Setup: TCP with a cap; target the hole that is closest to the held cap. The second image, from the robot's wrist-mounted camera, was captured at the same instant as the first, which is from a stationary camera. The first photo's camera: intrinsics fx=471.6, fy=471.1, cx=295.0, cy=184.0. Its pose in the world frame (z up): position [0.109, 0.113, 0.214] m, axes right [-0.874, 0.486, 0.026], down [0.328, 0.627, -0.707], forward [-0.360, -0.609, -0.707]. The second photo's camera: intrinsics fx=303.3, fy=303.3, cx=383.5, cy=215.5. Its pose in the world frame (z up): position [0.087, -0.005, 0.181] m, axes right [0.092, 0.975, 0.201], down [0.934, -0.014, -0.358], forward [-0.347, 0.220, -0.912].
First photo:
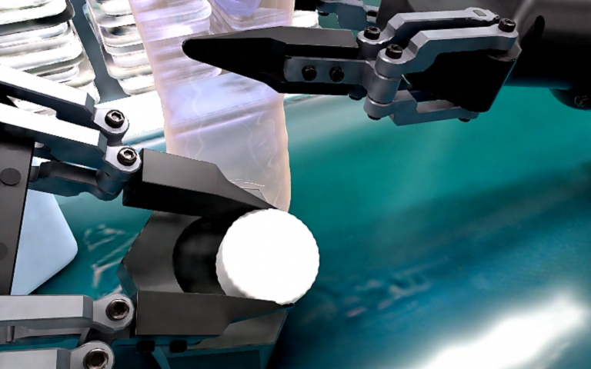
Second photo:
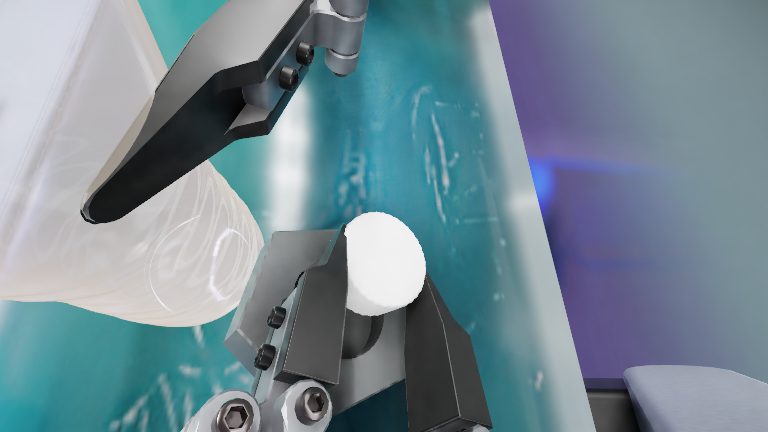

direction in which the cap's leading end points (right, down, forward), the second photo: [-0.55, 0.42, 0.72]
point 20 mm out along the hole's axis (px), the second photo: (371, 283)
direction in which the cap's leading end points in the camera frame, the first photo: [-0.29, 0.44, 0.85]
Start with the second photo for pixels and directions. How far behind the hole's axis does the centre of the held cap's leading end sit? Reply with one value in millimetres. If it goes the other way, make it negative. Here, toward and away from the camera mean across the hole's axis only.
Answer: 13
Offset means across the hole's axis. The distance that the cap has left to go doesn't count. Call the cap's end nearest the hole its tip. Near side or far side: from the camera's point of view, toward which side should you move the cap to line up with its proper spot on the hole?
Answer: Near side
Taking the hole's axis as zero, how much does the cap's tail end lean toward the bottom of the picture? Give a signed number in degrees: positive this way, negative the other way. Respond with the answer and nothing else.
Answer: 4
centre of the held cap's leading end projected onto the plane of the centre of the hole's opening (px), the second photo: (356, 276)
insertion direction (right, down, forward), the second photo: [-0.58, 0.52, 0.62]
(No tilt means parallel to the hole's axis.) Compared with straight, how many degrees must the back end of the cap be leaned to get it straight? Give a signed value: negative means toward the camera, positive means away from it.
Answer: +7°
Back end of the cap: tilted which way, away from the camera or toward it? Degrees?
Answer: Toward the camera, 7°
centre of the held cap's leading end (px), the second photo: (367, 268)
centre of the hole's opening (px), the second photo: (342, 303)
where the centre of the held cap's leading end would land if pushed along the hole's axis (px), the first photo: (255, 271)
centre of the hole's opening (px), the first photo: (222, 261)
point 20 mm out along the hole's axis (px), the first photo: (239, 245)
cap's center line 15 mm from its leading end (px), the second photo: (388, 256)
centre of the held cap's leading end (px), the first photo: (263, 265)
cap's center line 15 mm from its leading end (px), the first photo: (272, 253)
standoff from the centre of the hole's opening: 8 mm
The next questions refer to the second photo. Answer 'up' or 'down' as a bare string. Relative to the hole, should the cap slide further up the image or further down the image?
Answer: down
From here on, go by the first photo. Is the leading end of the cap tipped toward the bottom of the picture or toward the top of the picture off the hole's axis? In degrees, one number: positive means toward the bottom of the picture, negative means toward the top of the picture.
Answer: 0
